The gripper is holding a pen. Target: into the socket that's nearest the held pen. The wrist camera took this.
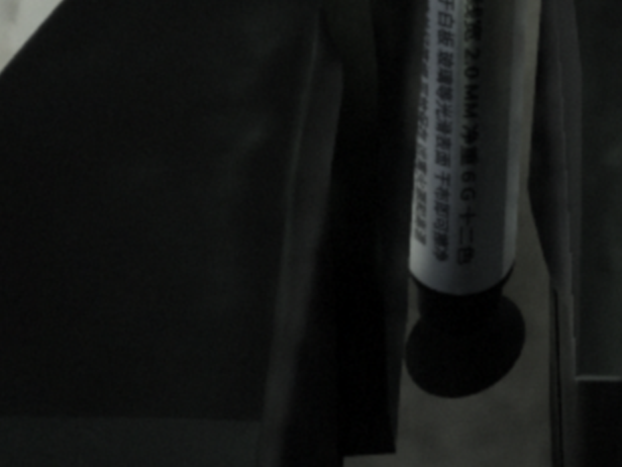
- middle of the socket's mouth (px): (465, 341)
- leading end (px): (458, 304)
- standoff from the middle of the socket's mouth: 3.5 mm
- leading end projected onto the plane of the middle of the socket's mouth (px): (467, 326)
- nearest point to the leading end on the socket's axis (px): (456, 319)
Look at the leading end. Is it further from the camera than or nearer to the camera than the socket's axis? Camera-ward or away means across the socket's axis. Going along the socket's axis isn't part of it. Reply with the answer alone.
further
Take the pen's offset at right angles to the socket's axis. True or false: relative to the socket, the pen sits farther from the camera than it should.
True
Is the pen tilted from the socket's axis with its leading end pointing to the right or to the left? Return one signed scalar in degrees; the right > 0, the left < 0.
-16
